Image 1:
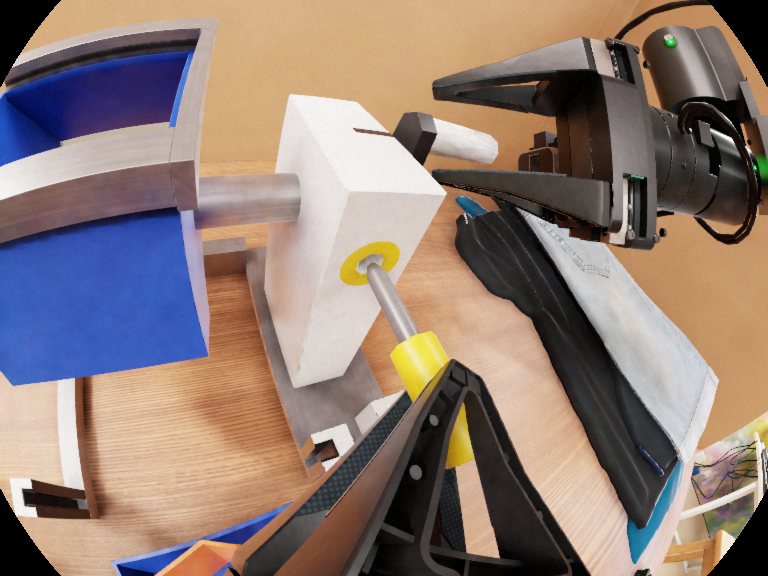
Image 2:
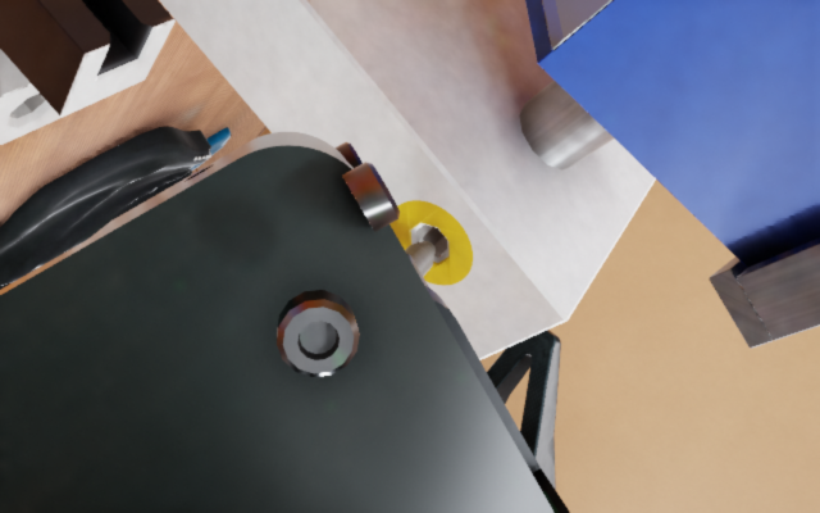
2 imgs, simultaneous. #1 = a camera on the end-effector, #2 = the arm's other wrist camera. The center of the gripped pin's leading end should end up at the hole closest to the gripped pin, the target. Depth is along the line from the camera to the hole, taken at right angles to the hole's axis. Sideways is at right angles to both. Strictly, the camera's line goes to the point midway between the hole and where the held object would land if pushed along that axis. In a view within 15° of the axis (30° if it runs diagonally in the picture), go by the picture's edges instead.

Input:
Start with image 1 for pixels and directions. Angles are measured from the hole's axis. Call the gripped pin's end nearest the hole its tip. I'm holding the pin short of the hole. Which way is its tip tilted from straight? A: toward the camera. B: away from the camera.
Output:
B
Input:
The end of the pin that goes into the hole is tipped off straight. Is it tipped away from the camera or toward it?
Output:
away
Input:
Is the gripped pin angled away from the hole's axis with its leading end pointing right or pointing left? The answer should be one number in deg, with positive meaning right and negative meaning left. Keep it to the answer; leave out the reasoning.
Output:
+1.2
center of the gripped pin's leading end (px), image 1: (371, 265)
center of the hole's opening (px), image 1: (370, 264)
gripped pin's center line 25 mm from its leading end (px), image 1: (398, 317)
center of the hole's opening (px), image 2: (429, 243)
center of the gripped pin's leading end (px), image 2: (428, 247)
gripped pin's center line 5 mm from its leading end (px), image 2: (419, 257)
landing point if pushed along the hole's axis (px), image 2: (430, 245)
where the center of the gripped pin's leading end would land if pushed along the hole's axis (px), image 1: (370, 263)
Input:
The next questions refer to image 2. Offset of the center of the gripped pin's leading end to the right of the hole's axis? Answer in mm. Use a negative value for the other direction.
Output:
+0.5
